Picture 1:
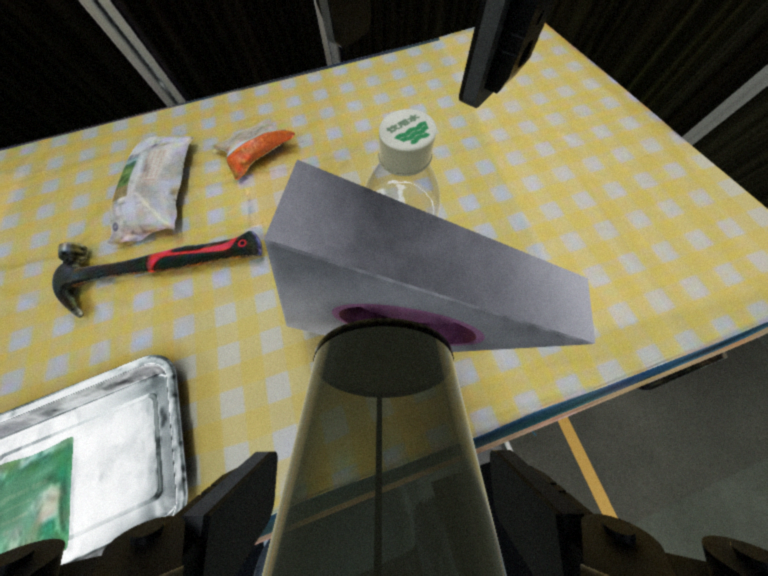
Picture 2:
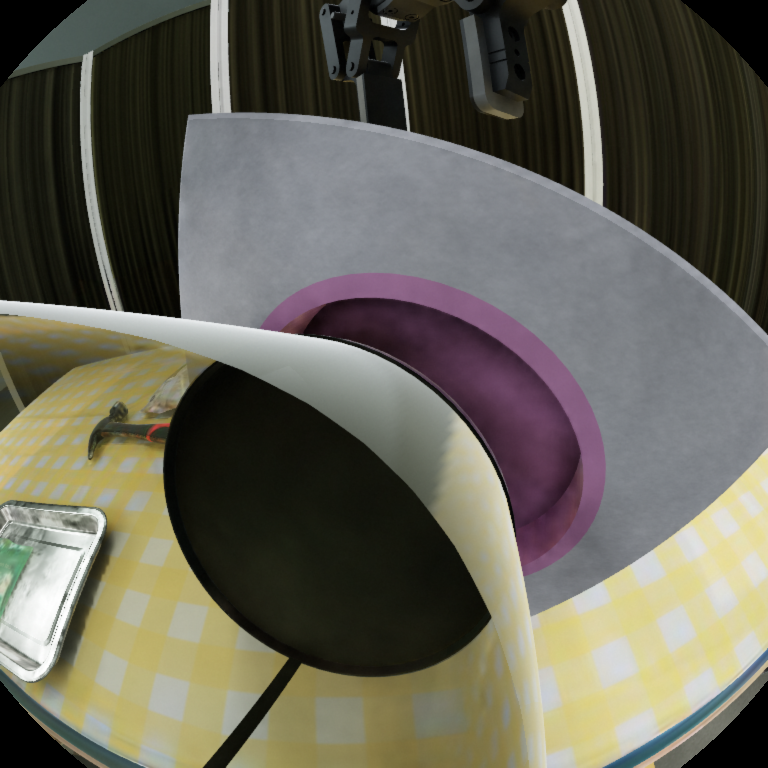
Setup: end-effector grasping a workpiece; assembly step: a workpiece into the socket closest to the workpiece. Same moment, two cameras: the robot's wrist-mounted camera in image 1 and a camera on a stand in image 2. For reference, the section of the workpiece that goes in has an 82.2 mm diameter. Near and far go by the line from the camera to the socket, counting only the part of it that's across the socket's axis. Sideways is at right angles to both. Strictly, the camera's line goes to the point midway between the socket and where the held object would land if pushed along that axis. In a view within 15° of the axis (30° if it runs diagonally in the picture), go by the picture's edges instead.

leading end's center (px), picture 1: [383, 361]
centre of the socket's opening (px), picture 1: [404, 328]
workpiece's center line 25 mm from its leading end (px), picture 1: [383, 403]
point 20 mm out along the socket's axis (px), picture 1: [399, 361]
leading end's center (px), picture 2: [309, 534]
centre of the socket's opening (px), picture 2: [393, 477]
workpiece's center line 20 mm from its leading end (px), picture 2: [256, 586]
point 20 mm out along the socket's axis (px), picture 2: [351, 542]
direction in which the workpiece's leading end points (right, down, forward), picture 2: [0.26, -0.07, 0.96]
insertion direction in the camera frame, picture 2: [0.44, -0.47, 0.76]
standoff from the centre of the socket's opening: 21.6 mm
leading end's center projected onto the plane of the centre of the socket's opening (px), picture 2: [359, 470]
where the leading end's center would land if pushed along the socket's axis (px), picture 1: [389, 326]
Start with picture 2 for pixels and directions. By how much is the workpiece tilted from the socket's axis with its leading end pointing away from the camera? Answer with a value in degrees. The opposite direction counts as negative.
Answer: 28
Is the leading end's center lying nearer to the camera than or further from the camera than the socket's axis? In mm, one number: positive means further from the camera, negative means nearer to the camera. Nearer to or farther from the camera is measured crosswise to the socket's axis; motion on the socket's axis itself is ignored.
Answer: 5.7
